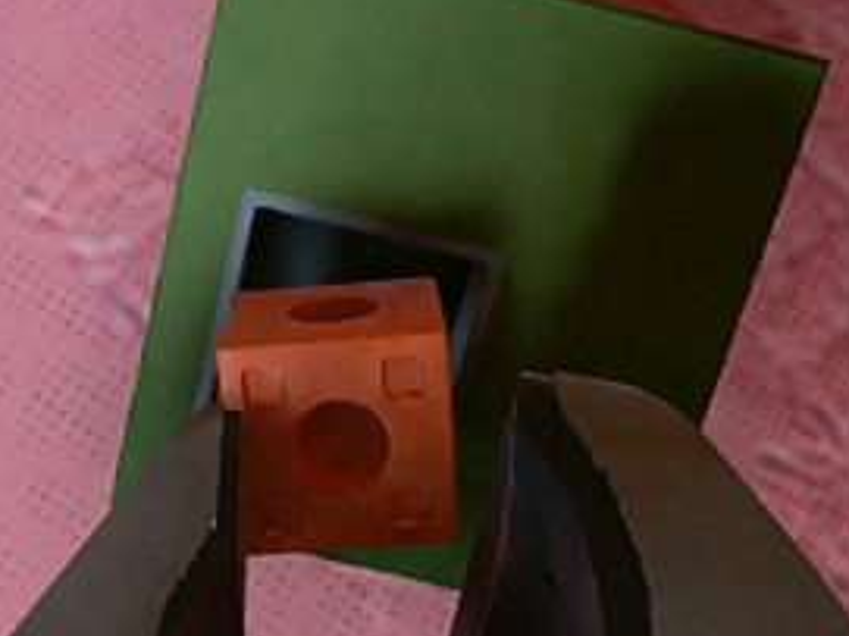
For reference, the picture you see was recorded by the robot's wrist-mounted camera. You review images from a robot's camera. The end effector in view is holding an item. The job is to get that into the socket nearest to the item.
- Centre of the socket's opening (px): (343, 346)
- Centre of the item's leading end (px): (343, 377)
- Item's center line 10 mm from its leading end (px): (342, 410)
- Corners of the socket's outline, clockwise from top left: (255, 204), (490, 263), (426, 481), (203, 426)
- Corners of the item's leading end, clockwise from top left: (237, 291), (434, 275), (446, 460), (258, 474)
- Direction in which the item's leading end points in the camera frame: [0.04, -0.27, 0.96]
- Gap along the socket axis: 0.7 mm
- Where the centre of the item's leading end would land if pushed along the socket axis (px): (343, 375)
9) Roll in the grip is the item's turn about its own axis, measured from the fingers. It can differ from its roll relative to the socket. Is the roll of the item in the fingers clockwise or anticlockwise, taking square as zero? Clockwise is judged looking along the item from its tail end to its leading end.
Anticlockwise
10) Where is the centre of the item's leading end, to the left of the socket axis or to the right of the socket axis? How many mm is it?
0.2 mm right
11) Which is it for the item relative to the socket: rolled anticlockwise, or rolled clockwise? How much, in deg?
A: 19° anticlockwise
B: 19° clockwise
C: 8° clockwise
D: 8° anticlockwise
A
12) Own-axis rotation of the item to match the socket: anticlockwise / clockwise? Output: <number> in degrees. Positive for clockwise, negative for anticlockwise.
19
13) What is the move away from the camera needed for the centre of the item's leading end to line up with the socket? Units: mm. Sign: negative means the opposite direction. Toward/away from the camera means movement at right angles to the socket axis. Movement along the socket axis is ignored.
-3.1
